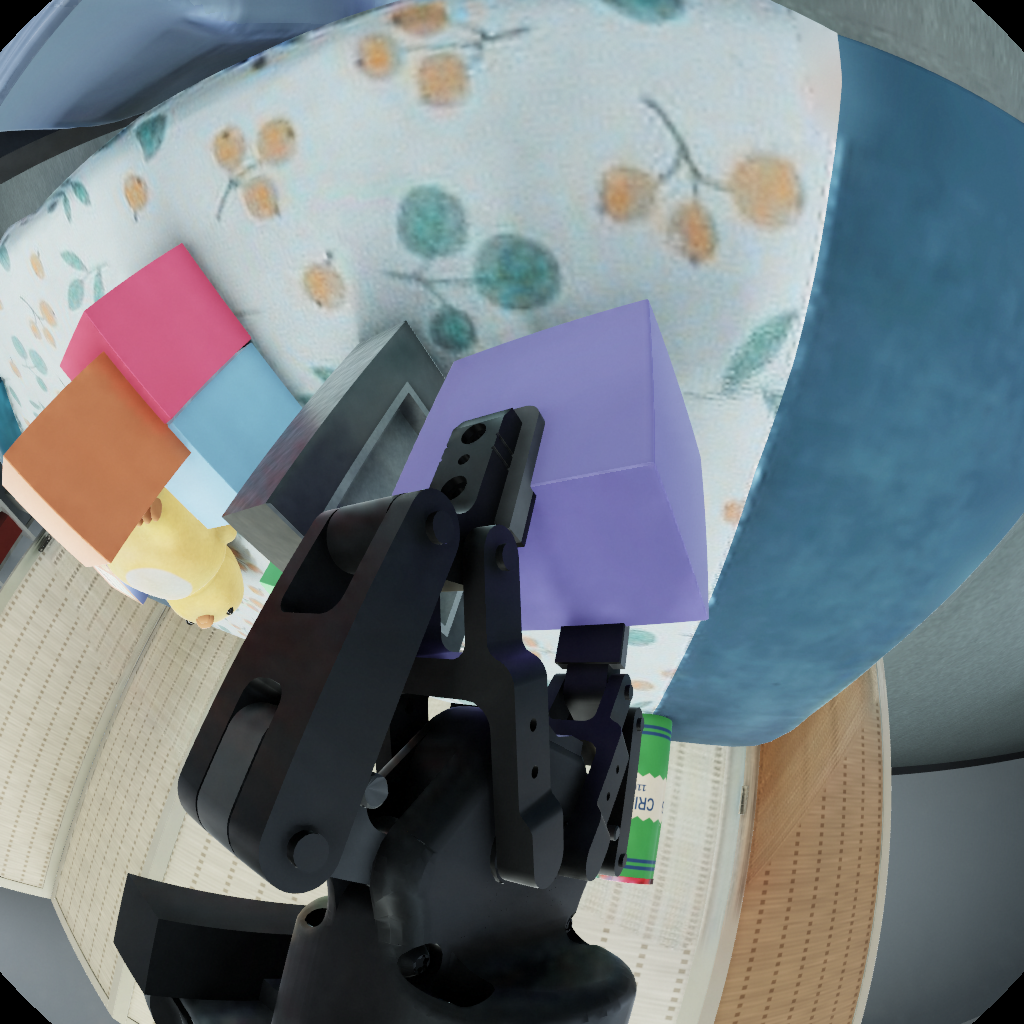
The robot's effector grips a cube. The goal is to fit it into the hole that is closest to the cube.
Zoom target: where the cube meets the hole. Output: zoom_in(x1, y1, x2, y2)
zoom_in(160, 170, 770, 780)
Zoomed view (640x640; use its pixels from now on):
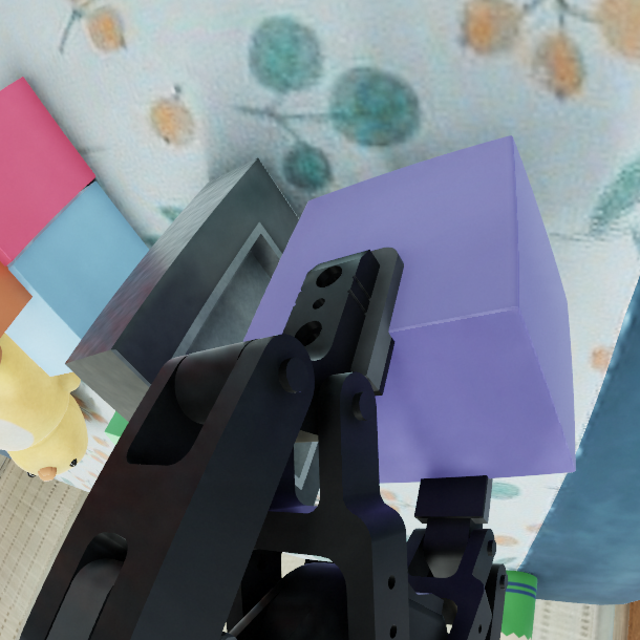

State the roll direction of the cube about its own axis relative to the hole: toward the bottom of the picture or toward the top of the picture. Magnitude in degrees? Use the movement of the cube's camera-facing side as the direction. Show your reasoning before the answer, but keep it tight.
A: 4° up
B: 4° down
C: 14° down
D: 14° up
Across its leading end, its midline runs from (309, 433) to (357, 272)
Matched to the hole, that would run from (304, 429) to (360, 277)
So it's rolled about 4° toward the bottom of the picture
Answer: B

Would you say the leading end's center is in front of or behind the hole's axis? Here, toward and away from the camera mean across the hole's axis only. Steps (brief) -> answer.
Leading end at (336, 343), hole at (278, 355)
Gap along the axis ≈ 36.5 mm
Pushed straight in, it lands at (255, 358)
Its miss has a component of 22.8 px toward the viewer
Scale that way ≈ 1.68 px/mm
Offset = 22.8 / 1.68 = 13.6 mm
Answer: In front

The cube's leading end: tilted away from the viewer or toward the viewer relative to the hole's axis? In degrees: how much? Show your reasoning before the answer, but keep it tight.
If it were straight, the cube would be seen about 57° from end-on
It's seen about 58° from end-on
Its tail end leans 58 - 57 = 1° away from the viewer, so its leading end points toward the viewer
Answer: Toward, 1°
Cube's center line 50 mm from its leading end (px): (480, 316)
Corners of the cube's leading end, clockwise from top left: (307, 200), (398, 332), (365, 484), (232, 362)
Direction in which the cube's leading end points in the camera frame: [-0.86, 0.14, 0.48]
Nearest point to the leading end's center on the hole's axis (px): (356, 341)
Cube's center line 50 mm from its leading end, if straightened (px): (480, 318)
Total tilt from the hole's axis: 1°
